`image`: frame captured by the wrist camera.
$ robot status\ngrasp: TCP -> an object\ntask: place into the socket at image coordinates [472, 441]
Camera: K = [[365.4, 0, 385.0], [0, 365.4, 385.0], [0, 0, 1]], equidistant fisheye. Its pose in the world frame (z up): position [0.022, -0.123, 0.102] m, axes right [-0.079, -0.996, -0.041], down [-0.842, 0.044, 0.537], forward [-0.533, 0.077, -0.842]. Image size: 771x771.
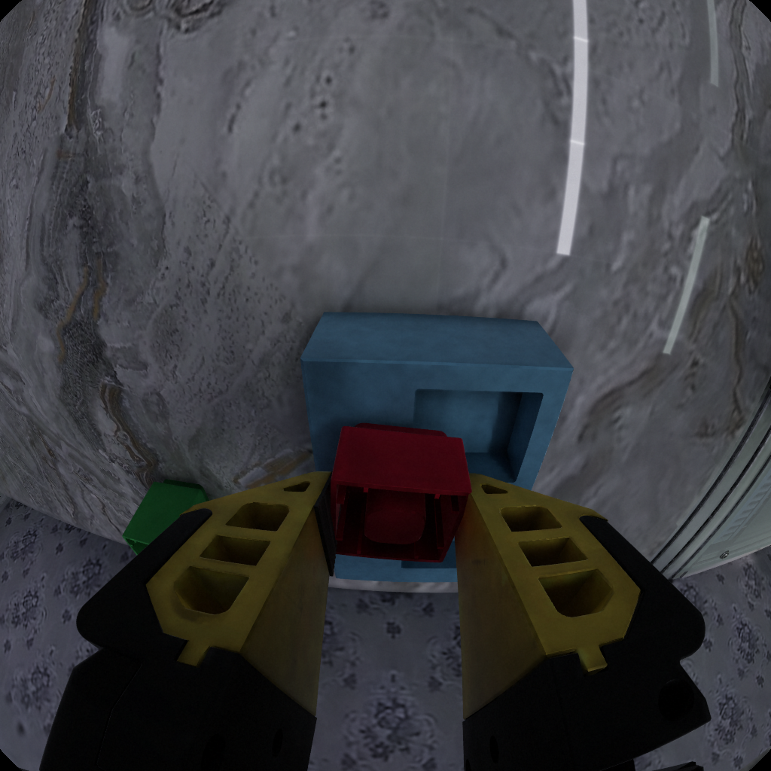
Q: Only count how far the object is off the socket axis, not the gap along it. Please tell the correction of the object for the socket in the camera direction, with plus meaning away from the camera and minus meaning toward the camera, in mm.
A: -3.1 mm
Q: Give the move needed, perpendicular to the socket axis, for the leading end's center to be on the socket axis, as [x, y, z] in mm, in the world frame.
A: [4.7, -22.5, 0.0]
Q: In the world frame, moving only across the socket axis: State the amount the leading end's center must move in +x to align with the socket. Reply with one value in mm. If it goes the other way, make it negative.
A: 4.7
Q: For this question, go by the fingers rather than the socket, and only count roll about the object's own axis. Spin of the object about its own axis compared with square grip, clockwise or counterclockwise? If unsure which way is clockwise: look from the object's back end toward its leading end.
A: Clockwise
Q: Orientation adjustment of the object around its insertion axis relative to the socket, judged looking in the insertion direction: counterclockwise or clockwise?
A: counterclockwise
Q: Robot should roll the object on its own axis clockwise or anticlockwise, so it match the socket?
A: anticlockwise
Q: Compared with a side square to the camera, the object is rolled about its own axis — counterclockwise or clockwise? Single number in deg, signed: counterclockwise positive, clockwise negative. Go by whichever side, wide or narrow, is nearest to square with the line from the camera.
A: -6
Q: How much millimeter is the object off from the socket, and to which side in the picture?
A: 22.8 mm to the left
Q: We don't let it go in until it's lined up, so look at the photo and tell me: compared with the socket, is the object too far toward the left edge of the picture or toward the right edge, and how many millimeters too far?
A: Toward the left edge, 22.8 mm
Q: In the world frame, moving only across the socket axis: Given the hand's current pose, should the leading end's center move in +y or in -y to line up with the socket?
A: -y
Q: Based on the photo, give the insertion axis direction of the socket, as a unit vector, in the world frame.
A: [0.00, 0.00, -1.00]
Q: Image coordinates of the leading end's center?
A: [395, 460]
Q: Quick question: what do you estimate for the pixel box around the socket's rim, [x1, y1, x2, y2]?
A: [408, 388, 544, 482]
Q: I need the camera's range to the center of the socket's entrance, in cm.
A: 10.7 cm
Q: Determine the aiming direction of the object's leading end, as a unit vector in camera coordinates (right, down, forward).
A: [0.04, -0.54, 0.84]
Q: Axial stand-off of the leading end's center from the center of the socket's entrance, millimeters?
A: 1.5 mm
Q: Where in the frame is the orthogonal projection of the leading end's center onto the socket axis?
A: [473, 445]
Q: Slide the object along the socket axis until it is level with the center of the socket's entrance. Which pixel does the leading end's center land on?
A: [396, 457]
